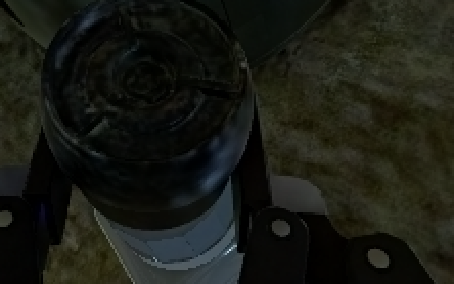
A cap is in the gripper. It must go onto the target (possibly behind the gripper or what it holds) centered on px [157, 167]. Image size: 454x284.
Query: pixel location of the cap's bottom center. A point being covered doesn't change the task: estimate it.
[151, 148]

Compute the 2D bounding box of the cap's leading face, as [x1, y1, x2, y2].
[72, 79, 233, 231]

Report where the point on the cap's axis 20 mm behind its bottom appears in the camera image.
[148, 113]

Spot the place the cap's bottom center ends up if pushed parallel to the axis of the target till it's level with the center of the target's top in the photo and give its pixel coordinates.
[156, 156]

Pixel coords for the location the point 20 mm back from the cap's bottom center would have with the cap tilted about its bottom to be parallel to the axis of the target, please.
[131, 116]

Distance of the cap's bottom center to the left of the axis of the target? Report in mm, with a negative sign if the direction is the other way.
0.1

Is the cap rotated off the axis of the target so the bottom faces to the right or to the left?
Left

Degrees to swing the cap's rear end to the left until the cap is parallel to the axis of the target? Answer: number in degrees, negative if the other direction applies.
12.9

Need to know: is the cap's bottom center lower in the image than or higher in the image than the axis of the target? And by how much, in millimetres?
3.4 mm higher

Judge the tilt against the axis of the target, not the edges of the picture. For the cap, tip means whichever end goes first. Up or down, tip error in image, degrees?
Down 1.6°

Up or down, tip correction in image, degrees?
Up 1.6°

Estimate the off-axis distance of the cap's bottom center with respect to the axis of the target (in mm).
3.4
